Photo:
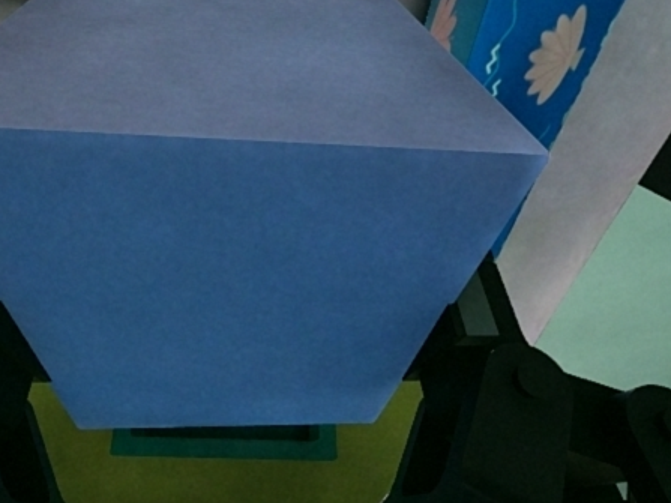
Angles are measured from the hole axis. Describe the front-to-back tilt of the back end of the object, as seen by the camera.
Leaning away from the camera

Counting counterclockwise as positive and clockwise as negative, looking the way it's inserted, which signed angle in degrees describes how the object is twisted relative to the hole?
3°

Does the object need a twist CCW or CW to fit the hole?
It needs a 3° twist CW.

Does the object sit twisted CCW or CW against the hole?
It sits twisted 3° CCW.

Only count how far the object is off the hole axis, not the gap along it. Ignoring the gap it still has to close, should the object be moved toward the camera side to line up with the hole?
No

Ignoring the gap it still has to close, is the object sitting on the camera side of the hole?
Yes
